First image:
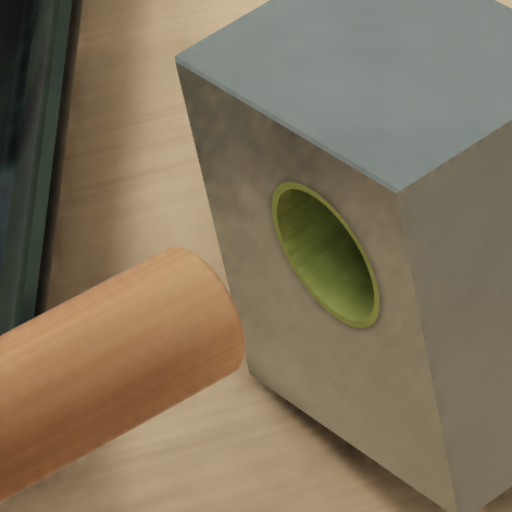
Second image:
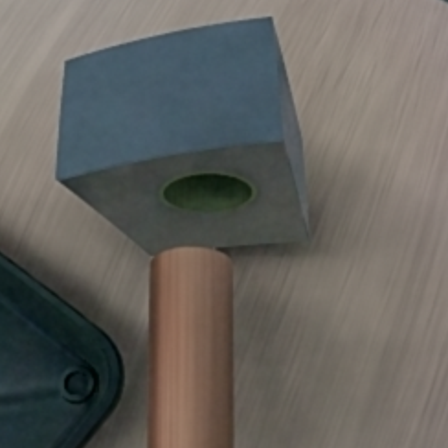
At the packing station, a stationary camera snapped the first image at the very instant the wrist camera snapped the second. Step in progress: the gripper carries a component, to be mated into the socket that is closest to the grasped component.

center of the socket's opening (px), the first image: [325, 255]
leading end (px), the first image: [205, 307]
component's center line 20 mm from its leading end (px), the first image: [107, 360]
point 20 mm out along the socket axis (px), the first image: [231, 315]
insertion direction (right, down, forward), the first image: [0.75, -0.48, 0.45]
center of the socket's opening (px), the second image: [207, 193]
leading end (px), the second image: [191, 261]
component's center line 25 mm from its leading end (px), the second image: [190, 343]
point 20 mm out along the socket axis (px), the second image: [209, 254]
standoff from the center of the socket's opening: 21.6 mm
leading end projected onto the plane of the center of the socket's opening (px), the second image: [190, 196]
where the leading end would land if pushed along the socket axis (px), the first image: [305, 244]
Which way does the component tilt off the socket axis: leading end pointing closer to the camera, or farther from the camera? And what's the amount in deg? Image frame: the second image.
5° farther
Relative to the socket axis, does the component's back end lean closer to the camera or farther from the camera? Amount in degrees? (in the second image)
5° closer
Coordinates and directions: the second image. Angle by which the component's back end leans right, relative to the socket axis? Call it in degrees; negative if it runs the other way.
-1
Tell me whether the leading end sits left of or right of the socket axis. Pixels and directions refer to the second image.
left
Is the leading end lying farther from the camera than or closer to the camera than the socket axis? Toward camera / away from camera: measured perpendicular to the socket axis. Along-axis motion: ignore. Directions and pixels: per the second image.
farther
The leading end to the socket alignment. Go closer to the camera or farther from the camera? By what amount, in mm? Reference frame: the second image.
1.7 mm closer
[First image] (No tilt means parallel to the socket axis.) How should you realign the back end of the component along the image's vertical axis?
Tilt it down
